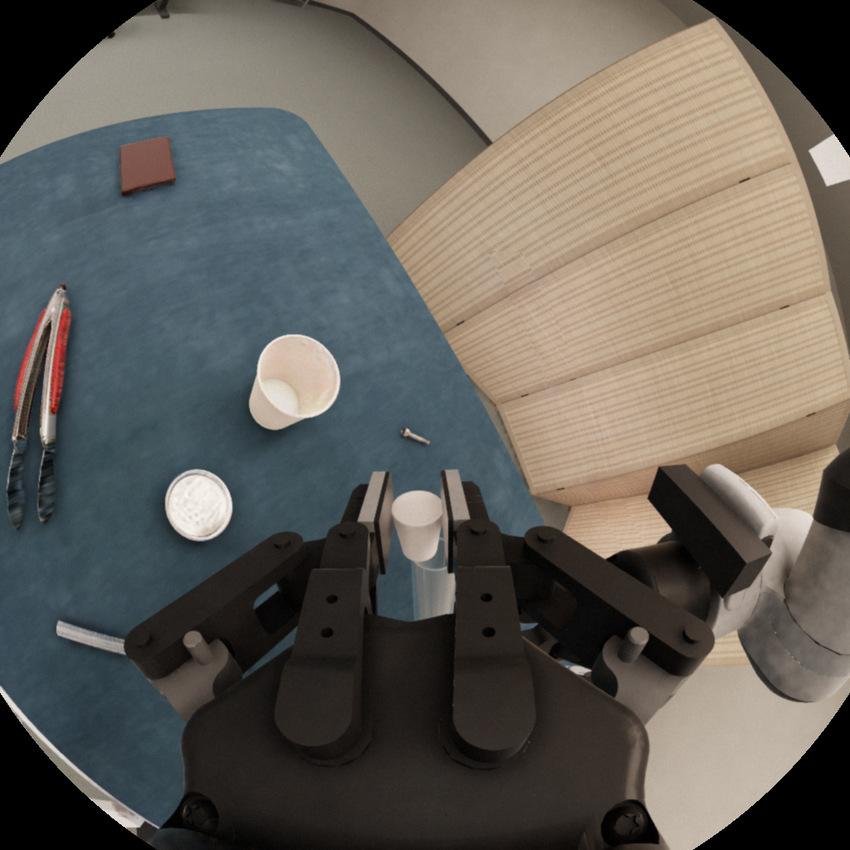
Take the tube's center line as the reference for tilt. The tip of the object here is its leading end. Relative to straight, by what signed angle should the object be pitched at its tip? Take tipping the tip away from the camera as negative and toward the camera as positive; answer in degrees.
+5°
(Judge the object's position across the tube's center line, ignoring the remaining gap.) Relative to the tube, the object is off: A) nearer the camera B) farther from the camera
B
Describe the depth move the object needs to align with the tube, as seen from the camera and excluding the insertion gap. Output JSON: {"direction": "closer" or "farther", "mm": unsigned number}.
{"direction": "closer", "mm": 1.3}
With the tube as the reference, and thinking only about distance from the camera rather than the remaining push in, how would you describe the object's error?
Further from the camera than the target
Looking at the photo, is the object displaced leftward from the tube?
Yes
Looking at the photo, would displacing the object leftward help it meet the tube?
No
